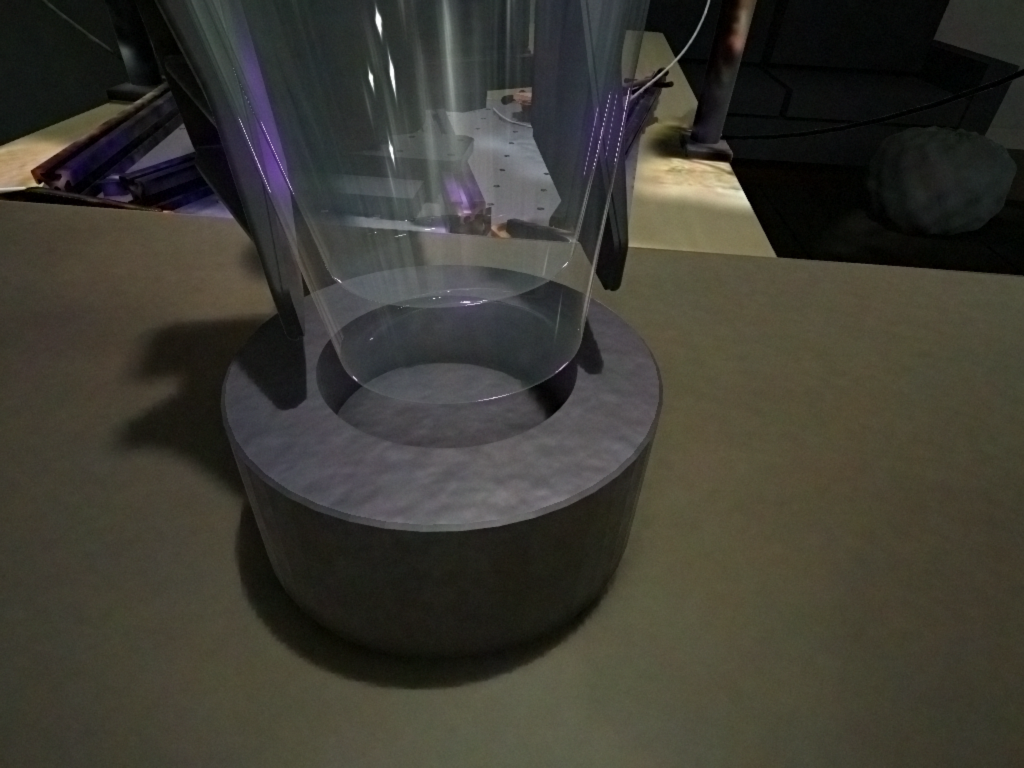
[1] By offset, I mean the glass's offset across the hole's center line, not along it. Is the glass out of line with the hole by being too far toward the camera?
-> Yes

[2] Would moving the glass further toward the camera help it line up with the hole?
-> No

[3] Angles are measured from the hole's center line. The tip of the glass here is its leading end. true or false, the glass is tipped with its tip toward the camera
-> true

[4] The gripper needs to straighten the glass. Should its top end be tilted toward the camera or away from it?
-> toward

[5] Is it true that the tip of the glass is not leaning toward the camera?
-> No

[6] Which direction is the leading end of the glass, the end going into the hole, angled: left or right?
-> right

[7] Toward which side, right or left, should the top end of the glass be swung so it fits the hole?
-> right

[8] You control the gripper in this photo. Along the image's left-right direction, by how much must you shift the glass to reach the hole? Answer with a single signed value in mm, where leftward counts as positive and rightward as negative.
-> +2.9 mm

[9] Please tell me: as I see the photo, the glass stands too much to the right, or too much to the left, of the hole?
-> Too much to the right

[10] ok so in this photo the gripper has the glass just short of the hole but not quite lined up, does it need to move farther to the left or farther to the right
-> farther to the left
